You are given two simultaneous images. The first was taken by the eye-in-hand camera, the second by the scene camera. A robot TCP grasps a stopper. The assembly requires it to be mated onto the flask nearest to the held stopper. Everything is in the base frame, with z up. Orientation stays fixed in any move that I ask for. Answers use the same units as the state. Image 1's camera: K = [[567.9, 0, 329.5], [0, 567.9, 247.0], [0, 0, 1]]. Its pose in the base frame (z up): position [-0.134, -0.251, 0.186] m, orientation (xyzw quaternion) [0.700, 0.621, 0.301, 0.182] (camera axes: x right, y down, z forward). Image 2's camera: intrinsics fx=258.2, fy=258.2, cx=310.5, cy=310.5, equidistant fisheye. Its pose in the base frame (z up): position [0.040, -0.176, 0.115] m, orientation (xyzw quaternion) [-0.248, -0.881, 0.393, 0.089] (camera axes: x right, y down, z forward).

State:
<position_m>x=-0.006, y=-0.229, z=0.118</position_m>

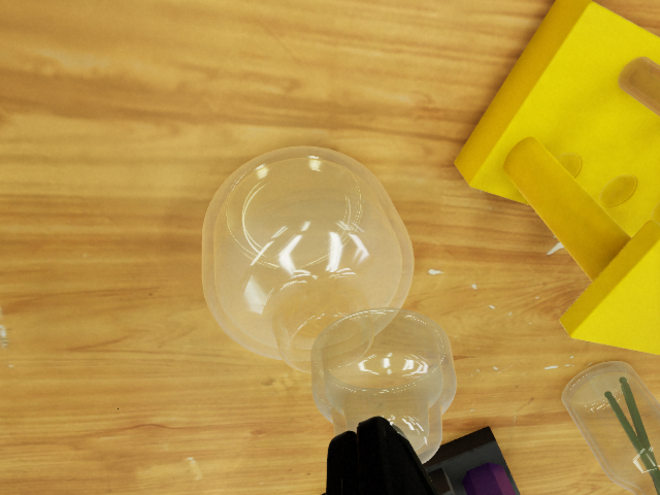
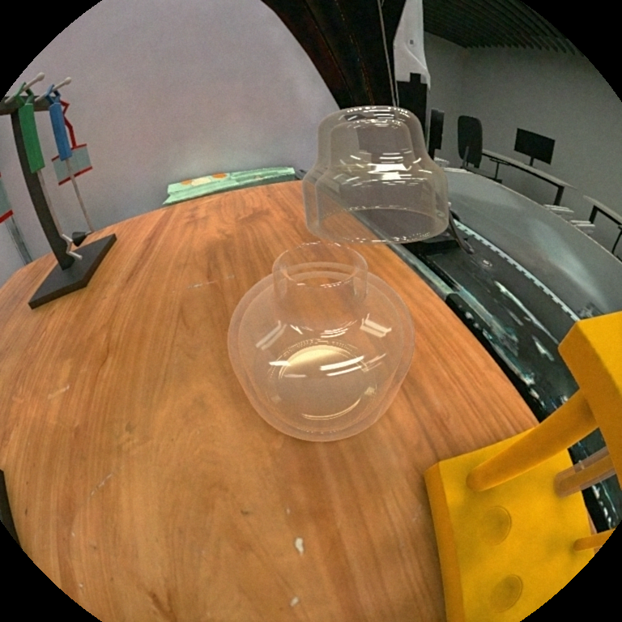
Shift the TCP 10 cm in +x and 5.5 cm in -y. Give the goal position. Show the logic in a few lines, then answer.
Now at x=-0.006, y=-0.229, z=0.118
Move by x=0.100, y=-0.055, z=0.000
x: -0.006 + 0.100 = 0.094
y: -0.229 - 0.055 = -0.284
z: 0.118 + 0.000 = 0.118
Answer: x=0.094, y=-0.284, z=0.118

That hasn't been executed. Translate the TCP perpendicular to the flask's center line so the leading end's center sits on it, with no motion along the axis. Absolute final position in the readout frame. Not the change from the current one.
x=0.005, y=-0.241, z=0.118
